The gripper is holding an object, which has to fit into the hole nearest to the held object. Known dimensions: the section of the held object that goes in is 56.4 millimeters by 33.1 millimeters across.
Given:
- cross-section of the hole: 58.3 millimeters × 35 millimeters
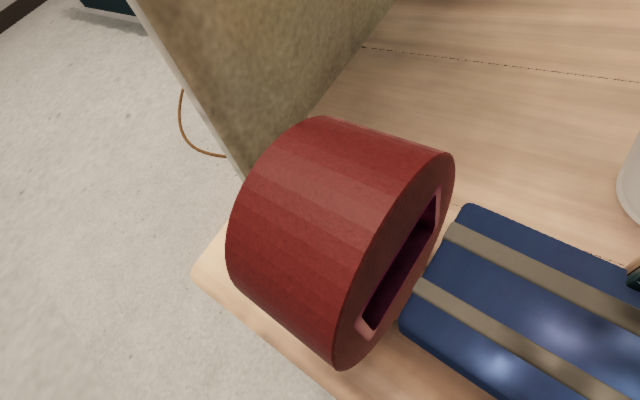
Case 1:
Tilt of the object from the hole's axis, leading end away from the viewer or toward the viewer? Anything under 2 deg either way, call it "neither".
toward

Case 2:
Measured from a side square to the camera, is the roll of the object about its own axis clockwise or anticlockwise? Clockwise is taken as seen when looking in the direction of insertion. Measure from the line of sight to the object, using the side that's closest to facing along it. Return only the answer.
clockwise
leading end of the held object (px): [429, 266]
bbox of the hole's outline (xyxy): [360, 190, 436, 332]
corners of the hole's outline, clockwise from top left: [436, 190], [434, 228], [373, 332], [360, 315]
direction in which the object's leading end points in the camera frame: [-0.79, -0.43, 0.44]
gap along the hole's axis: 9 mm
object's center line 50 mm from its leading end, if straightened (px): [570, 339]
